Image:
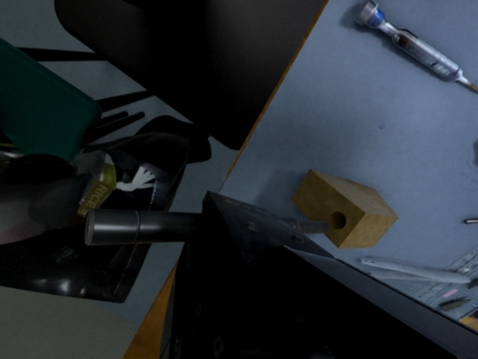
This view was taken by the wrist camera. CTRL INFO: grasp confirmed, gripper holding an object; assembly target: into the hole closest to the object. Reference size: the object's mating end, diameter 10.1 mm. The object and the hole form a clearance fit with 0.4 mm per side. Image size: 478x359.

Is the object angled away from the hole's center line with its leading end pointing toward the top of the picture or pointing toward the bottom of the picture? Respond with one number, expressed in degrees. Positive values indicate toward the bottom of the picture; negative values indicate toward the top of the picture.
-1
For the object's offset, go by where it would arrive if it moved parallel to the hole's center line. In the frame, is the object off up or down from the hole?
down
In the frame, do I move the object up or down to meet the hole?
up
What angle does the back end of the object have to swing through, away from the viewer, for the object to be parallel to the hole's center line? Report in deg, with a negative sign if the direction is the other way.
+1
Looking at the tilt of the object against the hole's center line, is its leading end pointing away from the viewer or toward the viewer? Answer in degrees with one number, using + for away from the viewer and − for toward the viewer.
+1
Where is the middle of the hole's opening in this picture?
[337, 220]
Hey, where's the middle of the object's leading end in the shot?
[325, 227]
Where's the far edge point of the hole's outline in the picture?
[329, 220]
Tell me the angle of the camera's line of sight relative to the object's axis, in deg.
32°
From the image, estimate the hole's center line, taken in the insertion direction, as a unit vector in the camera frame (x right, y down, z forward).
[0.79, 0.14, 0.60]
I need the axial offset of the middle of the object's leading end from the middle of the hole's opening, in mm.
14 mm
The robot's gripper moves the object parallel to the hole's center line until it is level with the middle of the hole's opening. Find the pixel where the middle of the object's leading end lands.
[338, 228]
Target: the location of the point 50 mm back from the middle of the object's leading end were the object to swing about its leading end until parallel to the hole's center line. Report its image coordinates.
[262, 224]
